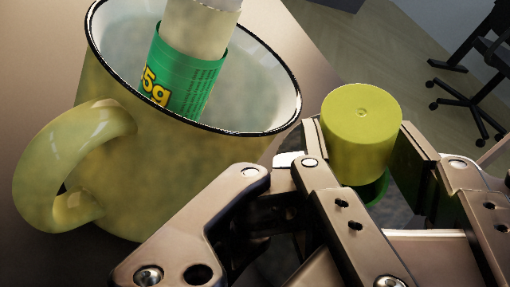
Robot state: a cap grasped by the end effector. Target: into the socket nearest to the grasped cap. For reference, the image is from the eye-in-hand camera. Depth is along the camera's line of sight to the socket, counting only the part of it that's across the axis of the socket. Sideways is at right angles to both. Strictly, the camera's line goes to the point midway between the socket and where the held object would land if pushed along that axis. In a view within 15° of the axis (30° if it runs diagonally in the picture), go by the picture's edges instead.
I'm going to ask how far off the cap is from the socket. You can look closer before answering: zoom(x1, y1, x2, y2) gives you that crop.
zoom(250, 70, 430, 250)
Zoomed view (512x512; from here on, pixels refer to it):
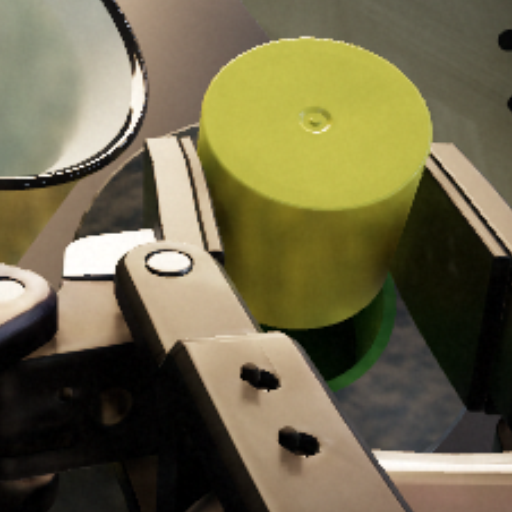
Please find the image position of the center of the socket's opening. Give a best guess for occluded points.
[276, 288]
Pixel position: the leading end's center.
[287, 243]
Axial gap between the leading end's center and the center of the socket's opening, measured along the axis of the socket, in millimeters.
10.7 mm
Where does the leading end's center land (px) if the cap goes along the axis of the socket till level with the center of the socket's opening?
[274, 274]
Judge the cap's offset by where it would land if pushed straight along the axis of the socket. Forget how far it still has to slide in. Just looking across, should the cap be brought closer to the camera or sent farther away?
closer
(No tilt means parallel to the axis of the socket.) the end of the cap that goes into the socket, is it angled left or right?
right
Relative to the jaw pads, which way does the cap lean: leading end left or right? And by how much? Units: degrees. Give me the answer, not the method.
right, 2 degrees
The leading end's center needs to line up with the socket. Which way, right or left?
right
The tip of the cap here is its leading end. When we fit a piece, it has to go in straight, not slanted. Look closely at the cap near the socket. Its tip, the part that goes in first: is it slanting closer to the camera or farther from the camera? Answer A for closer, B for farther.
A
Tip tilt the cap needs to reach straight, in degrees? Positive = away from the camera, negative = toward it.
+4°
